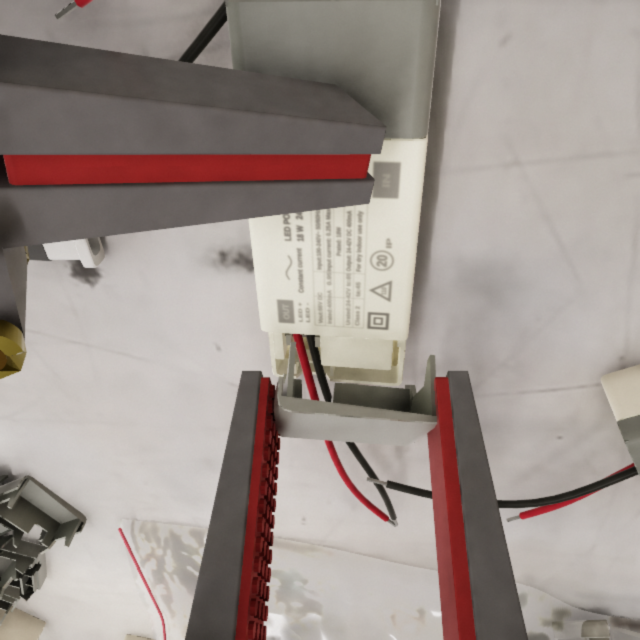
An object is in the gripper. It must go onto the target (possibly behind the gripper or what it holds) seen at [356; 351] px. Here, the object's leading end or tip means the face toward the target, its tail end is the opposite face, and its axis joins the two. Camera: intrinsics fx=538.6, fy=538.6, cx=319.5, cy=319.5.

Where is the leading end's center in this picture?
(355, 364)

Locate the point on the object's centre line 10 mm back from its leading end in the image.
(354, 401)

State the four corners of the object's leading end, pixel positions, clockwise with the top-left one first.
(290, 341), (435, 355), (409, 383), (283, 372)

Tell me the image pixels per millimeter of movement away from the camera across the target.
2.7

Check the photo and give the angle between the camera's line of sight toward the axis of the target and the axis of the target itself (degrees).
41 deg

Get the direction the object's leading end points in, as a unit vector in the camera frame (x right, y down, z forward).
[0.04, -0.90, 0.43]

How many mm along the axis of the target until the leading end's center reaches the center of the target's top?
8.8 mm

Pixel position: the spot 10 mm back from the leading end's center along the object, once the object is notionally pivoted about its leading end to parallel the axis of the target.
(351, 391)

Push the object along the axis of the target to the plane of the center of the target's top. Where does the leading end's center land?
(357, 342)

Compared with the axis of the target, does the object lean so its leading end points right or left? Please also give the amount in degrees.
Left, 6 deg

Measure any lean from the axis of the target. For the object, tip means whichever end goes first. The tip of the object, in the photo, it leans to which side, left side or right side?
left

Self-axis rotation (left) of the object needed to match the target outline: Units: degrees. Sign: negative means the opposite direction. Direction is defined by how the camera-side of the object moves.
12

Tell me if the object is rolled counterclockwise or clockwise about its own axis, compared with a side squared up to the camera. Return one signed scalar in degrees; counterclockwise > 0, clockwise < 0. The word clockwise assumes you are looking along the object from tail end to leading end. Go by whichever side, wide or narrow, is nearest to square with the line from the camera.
-11

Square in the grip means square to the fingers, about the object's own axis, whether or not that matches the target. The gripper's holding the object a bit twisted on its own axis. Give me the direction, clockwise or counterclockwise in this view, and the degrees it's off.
Clockwise, 12°

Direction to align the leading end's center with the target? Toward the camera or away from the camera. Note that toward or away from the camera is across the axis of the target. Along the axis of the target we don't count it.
Away

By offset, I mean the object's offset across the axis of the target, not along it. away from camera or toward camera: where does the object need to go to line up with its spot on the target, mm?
away from camera, 3.4 mm

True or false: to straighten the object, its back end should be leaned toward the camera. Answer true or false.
true
